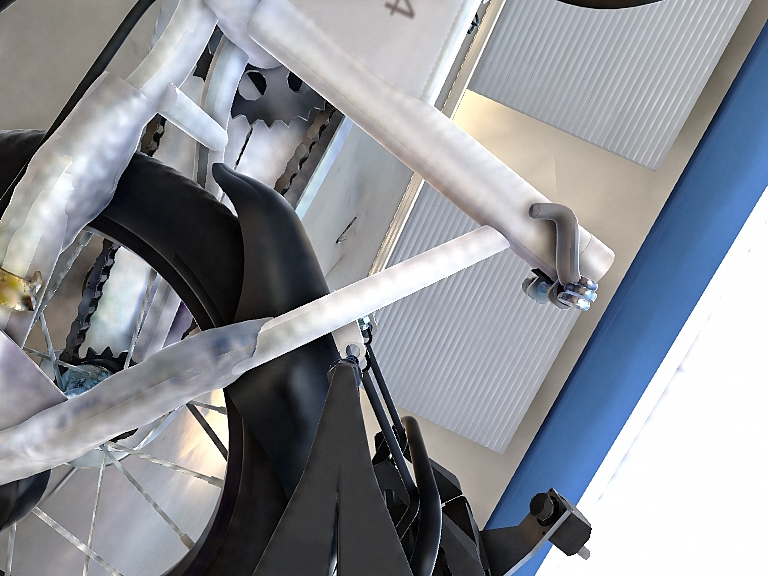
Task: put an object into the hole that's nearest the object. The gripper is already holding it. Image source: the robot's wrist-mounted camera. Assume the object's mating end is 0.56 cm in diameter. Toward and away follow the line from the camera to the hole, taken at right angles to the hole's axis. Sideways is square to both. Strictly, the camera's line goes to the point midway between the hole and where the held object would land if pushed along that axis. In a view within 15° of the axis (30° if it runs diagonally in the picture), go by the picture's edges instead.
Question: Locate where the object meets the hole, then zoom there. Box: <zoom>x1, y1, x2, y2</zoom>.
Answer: <zoom>300, 310, 400, 410</zoom>
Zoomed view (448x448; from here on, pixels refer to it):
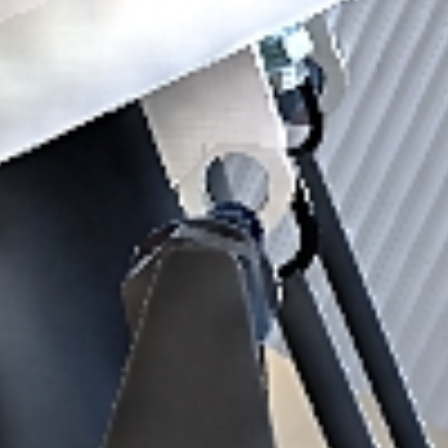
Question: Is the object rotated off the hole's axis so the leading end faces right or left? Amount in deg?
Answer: Unclear from this view: probably between 21 deg left and 10 deg right. A closer look or another angle would help.
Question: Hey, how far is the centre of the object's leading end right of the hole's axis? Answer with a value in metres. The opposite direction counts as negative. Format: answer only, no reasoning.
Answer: 0.002
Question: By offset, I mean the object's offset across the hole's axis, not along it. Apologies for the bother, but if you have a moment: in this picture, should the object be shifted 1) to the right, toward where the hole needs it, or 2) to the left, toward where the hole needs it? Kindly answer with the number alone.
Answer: 2
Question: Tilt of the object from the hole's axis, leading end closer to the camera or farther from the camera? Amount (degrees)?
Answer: Can't tell exactly from this view: probably between 4 deg closer and 27 deg farther. I'd look again from closer, or from another side.
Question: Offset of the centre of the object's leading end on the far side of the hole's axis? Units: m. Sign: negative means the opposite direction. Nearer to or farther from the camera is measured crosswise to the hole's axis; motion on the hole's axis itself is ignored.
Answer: -0.004
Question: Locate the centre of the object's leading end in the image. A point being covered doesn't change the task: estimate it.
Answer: (231, 234)
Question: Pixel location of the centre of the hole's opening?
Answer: (234, 186)
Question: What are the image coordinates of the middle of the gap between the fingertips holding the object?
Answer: (198, 276)
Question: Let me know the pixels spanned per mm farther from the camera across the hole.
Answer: 9.3
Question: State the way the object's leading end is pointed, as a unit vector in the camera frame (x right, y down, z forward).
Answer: [0.04, -0.05, 1.00]
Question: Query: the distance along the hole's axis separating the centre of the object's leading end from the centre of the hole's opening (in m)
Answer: 0.027
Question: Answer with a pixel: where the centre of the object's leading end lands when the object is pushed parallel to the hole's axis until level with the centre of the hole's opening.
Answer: (265, 162)
